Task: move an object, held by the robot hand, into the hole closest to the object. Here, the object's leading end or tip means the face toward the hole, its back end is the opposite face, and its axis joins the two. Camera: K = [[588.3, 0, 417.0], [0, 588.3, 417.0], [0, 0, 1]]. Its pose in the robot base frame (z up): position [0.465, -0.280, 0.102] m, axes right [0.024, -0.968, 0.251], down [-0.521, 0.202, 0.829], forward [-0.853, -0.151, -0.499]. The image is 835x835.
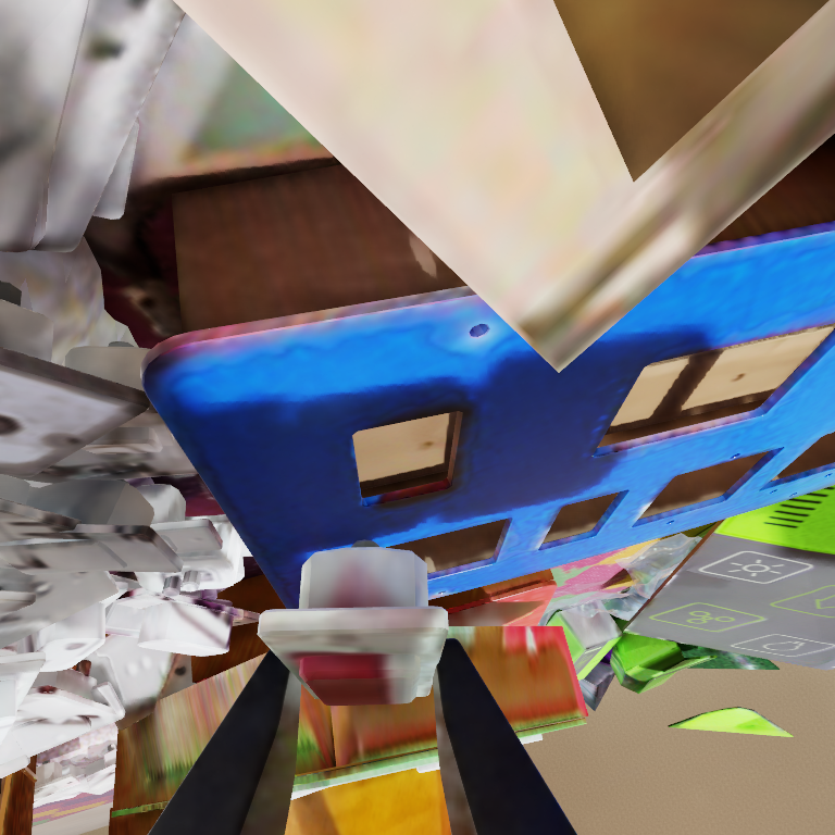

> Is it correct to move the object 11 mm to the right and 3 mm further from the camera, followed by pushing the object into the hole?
Not yet. Tilt the object's back end 12.5 degrees to the right and 2.1 degrees further from the camera, pivoting on its leading end. Then make that move, and push it straight in.

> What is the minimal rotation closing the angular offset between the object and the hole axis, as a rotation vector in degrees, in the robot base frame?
[13, -1, 0]

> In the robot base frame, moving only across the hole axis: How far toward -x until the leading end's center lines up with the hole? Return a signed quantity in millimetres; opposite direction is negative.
3

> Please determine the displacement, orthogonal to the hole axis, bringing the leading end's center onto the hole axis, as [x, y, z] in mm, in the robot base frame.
[-2.5, -11.7, 0.0]

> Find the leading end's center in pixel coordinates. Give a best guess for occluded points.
[367, 557]

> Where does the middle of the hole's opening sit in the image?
[407, 463]

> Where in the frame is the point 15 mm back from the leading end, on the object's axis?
[366, 647]

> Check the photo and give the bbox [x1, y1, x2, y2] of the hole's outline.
[351, 409, 463, 507]

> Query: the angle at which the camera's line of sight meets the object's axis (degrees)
70.8 degrees

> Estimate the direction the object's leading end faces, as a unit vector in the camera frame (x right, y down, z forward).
[-0.03, -0.84, 0.54]

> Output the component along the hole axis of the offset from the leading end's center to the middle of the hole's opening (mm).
18 mm

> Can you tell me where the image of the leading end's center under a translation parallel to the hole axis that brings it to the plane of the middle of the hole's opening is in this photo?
[348, 470]

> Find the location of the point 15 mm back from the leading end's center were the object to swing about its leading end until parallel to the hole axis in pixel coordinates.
[386, 644]

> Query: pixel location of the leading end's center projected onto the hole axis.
[430, 547]
